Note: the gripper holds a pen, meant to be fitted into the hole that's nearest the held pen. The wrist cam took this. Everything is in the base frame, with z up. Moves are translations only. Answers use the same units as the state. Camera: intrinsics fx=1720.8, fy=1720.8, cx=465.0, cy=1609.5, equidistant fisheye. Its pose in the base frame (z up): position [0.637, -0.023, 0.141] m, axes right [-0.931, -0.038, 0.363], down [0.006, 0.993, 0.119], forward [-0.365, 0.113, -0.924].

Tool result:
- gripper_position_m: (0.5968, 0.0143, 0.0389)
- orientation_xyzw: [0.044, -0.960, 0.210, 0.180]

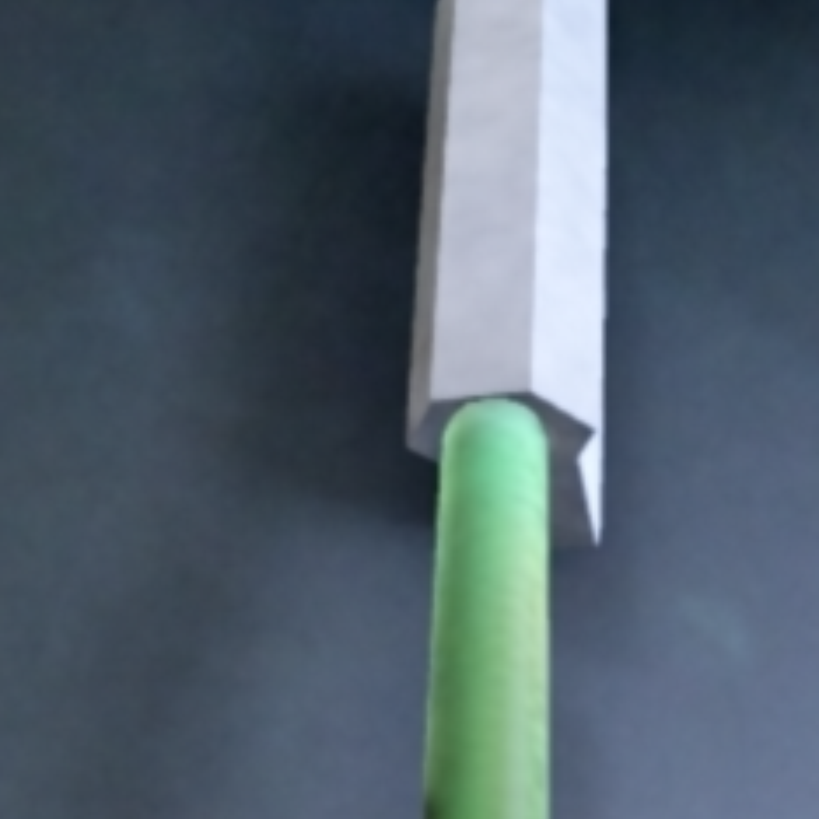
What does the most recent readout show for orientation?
[0.044, -0.960, 0.210, 0.180]

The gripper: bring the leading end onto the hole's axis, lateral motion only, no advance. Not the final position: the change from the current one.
(-0.0035, 0.0000, -0.0075)

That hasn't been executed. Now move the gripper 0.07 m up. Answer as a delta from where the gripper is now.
(0.0000, 0.0000, 0.0700)
